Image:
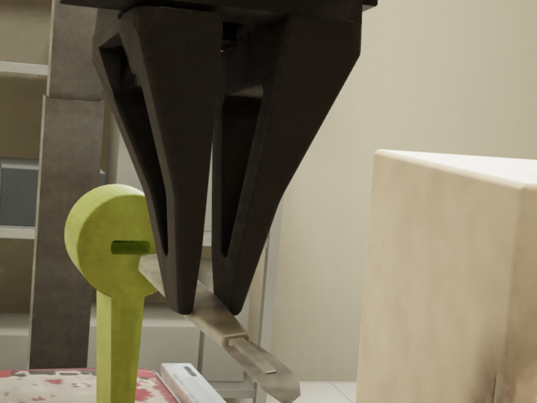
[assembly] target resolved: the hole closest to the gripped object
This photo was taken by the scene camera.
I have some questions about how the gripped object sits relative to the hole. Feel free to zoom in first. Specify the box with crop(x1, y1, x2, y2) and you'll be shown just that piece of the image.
crop(80, 190, 190, 300)
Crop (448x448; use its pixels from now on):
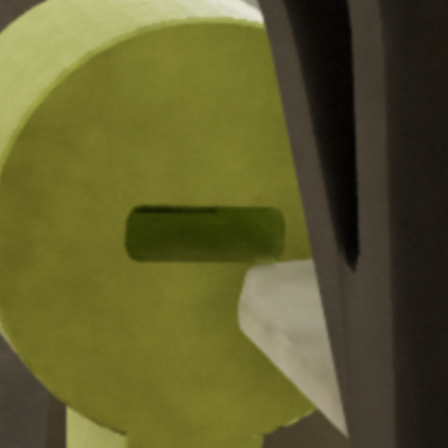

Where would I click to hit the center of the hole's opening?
(205, 234)

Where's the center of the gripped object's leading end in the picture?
(287, 280)

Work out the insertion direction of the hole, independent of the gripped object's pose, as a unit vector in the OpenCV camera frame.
[-0.31, -0.13, 0.94]

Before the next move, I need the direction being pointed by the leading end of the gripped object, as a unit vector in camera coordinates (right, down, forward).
[-0.30, -0.14, 0.94]

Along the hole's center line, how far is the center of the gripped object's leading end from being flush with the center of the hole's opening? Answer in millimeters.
Can't tell exactly from nearly end-on: probably 0 to 37 mm. A look from the side would settle it.

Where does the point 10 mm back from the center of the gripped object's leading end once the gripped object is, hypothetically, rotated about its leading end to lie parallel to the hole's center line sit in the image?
(315, 303)

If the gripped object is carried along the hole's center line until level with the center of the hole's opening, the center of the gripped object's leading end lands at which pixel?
(237, 237)

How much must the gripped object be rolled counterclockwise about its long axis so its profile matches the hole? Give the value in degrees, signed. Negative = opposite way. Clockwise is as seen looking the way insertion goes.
-7

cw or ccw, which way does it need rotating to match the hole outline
cw

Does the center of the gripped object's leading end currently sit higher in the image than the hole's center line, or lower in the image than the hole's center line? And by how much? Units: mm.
0 mm

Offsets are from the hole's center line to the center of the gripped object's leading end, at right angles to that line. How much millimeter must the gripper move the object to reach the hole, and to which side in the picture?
3 mm to the left

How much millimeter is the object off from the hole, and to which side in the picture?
3 mm to the right

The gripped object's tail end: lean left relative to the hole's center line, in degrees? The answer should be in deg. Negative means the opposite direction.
0
